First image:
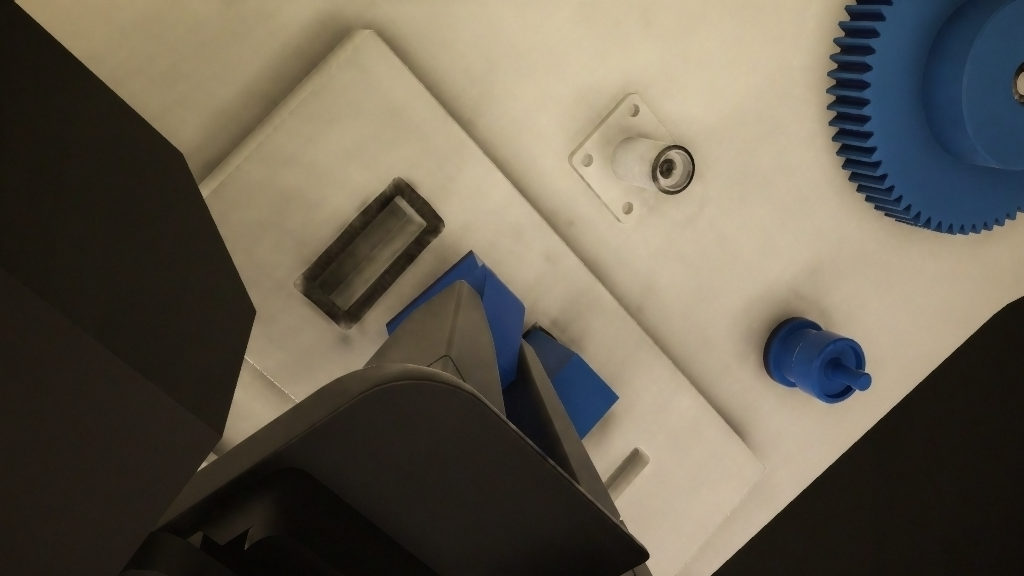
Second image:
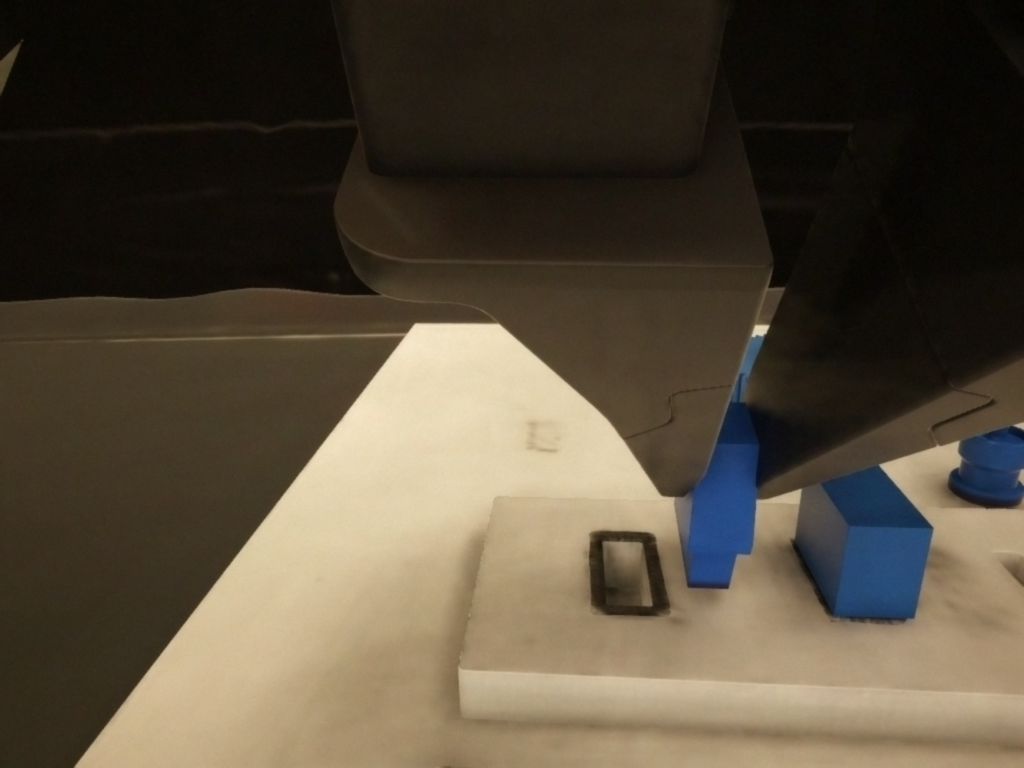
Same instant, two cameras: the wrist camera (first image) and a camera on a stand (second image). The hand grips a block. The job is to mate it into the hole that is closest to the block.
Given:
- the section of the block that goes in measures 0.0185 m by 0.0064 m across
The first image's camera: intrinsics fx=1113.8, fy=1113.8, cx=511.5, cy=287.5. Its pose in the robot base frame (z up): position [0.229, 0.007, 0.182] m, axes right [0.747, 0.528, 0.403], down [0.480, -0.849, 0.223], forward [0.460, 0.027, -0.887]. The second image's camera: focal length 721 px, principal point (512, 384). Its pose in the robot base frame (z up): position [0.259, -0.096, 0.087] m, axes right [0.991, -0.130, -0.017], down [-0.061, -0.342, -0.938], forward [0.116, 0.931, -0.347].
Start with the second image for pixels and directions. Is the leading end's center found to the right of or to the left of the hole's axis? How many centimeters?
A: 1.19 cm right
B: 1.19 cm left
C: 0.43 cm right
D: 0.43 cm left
A

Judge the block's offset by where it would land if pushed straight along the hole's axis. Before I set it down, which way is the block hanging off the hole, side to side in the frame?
Right

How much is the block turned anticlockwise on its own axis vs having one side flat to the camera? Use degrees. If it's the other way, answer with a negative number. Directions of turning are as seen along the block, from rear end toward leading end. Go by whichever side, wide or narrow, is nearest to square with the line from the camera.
16

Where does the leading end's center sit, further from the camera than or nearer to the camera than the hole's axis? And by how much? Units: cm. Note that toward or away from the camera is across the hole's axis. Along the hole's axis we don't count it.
Further, 0.40 cm

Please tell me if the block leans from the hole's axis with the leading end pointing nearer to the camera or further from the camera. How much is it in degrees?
Further, 16°

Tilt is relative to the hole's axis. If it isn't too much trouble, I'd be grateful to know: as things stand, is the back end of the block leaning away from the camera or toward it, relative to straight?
Toward

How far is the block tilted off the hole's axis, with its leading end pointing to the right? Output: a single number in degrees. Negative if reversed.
-3

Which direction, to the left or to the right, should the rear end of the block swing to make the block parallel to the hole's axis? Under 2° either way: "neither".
Left
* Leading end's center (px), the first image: (441, 299)
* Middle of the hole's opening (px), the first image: (372, 253)
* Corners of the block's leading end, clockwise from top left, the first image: (385, 324), (471, 249), (497, 275), (412, 348)
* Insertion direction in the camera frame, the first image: [-0.40, -0.22, 0.89]
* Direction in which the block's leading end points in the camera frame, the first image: [-0.21, -0.43, 0.88]
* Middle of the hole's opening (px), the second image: (625, 569)
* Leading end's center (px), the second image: (699, 543)
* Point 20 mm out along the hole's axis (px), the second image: (630, 463)
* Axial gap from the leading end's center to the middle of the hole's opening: 0.41 cm
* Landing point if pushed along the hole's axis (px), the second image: (697, 564)
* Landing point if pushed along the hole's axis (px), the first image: (432, 293)
